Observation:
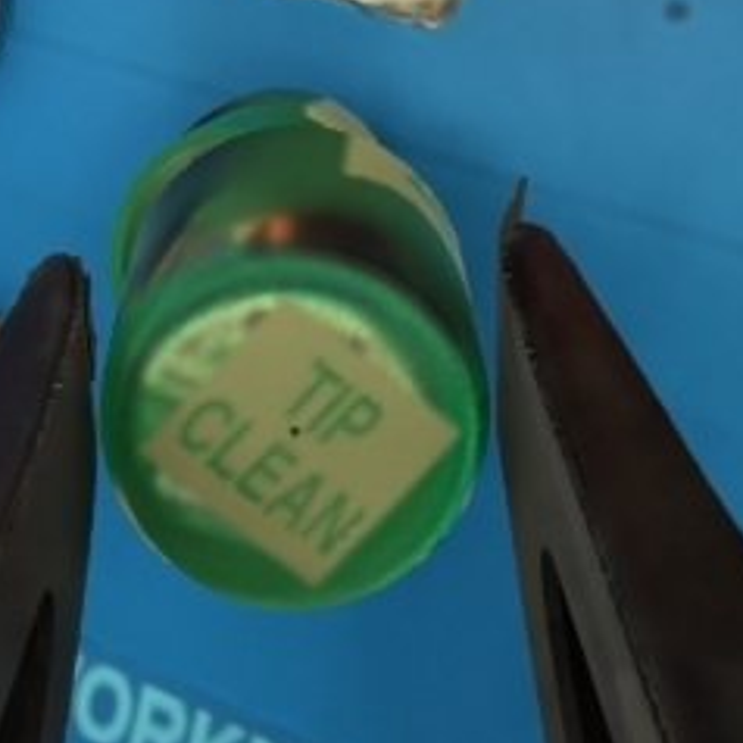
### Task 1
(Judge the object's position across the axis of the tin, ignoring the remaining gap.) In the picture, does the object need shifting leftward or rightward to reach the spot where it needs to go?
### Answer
It needs shifting leftward.

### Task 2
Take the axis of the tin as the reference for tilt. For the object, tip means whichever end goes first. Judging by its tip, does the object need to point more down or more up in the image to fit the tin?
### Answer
down

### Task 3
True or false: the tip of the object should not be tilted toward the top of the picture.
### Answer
True

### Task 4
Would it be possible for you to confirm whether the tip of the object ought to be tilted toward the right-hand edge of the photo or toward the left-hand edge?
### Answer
It ought to be tilted toward the right-hand edge.

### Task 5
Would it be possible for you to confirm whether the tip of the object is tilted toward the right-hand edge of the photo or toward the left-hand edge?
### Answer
It is tilted toward the left-hand edge.

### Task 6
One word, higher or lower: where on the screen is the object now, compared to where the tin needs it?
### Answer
higher

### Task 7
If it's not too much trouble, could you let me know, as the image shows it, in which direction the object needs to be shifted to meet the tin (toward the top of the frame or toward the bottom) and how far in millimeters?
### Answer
Toward the bottom of the frame, 2 mm

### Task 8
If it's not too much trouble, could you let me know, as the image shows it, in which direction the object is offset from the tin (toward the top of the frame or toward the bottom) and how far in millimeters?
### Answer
Toward the top of the frame, 2 mm
